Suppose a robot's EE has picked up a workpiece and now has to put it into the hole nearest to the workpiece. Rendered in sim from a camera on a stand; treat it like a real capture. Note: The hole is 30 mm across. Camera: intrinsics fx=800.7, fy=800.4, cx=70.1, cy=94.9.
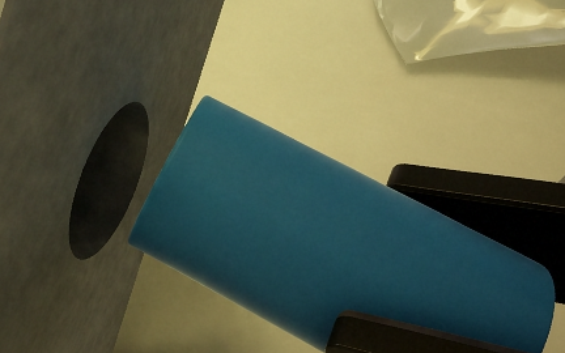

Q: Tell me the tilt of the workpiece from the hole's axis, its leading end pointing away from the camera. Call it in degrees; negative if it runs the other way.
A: -14
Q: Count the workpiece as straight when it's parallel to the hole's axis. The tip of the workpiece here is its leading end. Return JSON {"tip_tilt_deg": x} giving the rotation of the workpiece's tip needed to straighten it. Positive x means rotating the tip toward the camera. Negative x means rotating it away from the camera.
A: {"tip_tilt_deg": -14}
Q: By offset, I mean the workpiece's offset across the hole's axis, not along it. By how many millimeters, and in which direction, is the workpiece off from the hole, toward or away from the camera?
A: 3 mm toward the camera
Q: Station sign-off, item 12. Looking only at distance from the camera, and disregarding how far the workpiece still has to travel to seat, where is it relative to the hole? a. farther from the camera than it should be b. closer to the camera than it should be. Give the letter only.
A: b
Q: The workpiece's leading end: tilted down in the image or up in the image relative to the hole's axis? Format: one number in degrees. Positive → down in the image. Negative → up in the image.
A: -7
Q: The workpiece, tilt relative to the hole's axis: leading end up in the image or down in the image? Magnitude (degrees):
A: 7° up
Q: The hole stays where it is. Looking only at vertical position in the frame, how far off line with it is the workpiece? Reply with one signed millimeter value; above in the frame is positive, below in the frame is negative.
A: +6 mm
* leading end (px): (166, 168)
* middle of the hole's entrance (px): (111, 181)
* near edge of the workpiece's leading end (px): (162, 167)
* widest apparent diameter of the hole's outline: 168 px
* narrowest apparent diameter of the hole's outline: 57 px
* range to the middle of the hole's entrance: 14.5 cm
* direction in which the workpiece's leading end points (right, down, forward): [-0.87, -0.46, 0.19]
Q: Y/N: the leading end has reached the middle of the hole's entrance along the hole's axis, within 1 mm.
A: no
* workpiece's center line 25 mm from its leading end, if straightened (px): (309, 221)
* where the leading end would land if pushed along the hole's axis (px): (116, 149)
